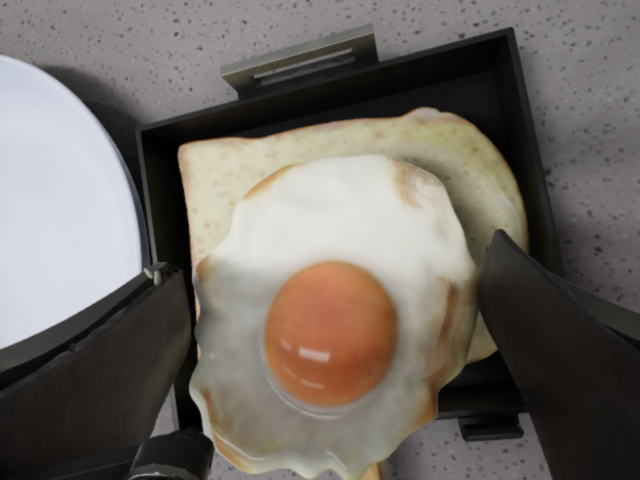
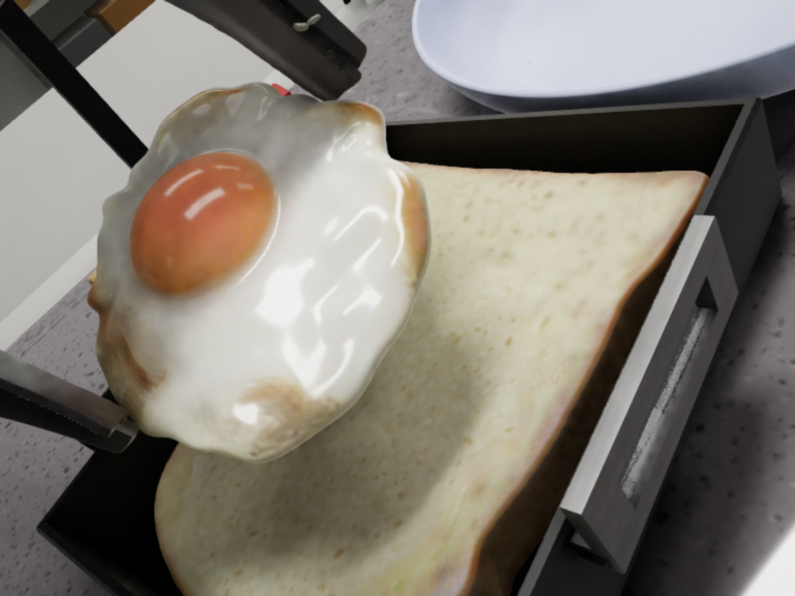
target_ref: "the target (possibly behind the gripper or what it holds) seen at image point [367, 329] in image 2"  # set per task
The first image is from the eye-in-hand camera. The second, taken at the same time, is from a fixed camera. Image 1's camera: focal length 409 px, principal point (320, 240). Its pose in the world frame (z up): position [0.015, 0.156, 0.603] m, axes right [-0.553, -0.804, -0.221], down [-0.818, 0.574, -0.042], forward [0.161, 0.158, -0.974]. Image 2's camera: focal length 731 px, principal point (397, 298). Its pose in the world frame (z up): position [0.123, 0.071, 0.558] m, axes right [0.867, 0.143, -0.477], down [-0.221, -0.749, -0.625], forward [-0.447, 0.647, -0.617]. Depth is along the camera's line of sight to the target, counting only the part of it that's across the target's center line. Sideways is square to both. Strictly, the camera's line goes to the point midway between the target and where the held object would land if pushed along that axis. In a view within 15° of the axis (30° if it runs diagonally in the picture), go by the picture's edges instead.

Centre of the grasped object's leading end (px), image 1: (334, 303)
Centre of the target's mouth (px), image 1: (332, 248)
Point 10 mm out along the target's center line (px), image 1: (326, 247)
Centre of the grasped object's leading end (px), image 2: (243, 256)
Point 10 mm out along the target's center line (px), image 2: (345, 304)
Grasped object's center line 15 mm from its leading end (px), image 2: (205, 220)
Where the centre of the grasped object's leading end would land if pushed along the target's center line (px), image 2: (310, 328)
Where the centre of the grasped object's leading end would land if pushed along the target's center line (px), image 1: (348, 295)
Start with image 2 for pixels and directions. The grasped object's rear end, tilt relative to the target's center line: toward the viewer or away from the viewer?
Toward
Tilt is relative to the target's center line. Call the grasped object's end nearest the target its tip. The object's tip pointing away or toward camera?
away
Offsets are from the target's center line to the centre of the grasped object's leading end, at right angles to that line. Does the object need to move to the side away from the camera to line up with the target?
No
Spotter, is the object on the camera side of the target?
No
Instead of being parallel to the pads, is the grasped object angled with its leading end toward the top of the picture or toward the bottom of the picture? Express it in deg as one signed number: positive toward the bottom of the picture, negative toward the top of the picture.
5
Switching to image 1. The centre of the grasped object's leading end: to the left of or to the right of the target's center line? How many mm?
Right, 6.2 mm
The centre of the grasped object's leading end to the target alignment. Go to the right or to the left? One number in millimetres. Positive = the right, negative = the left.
-6.2
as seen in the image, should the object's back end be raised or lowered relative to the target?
it should be lowered.
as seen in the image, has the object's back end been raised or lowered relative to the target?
it's been raised.
